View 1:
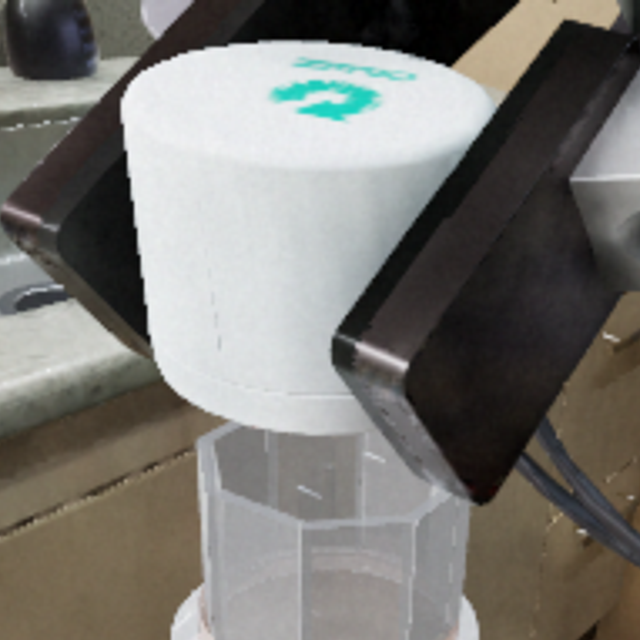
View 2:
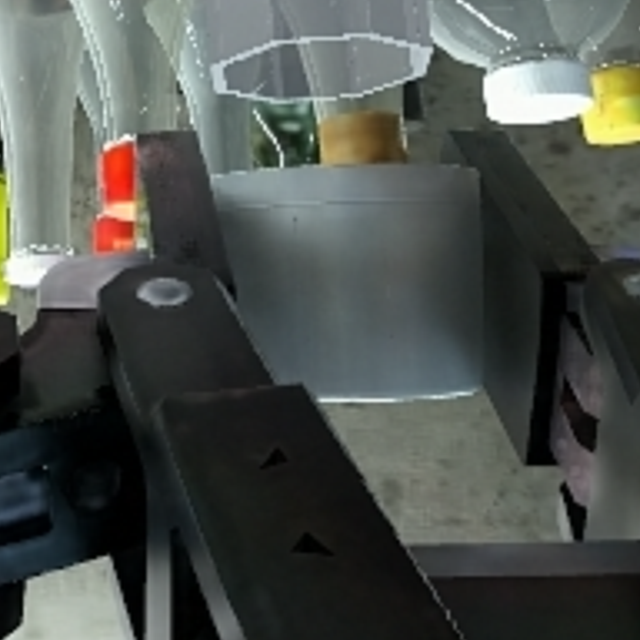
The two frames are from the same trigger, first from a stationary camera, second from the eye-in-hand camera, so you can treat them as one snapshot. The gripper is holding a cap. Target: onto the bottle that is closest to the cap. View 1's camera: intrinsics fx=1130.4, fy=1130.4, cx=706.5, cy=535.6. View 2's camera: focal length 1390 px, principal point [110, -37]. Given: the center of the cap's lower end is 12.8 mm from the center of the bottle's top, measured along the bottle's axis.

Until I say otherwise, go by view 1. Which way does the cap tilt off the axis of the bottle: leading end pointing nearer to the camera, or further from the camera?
further
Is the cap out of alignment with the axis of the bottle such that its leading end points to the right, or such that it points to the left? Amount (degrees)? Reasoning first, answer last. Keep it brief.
Leading end at [342, 342]
20 mm back along its center line: [322, 133]
If it were straight, that would be at [347, 129]
The difference has a component of 24.5 px to the left
At about 12.38 px/mm, that's 24.5 / 12.38 = 2.0 mm
Its tail end leans asin(2.0 / 20) = 6° that way, so its leading end points to the right
So: 6 deg right
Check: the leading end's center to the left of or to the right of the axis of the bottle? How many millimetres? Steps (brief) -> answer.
Leading end at [342, 342], bottle at [336, 458]
Gap along the axis ≈ 12.8 mm
Pushed straight on, it lands at [339, 458]
Its miss has a component of 3.2 px to the right
Scale that way ≈ 10.36 px/mm
Offset = 3.2 / 10.36 = 0.3 mm
So: 0.3 mm right
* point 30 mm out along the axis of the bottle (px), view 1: [342, 161]
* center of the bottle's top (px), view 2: [319, 71]
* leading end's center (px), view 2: [332, 178]
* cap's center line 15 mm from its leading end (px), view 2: [342, 314]
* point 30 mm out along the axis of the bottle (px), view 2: [347, 333]
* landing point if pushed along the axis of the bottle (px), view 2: [321, 70]
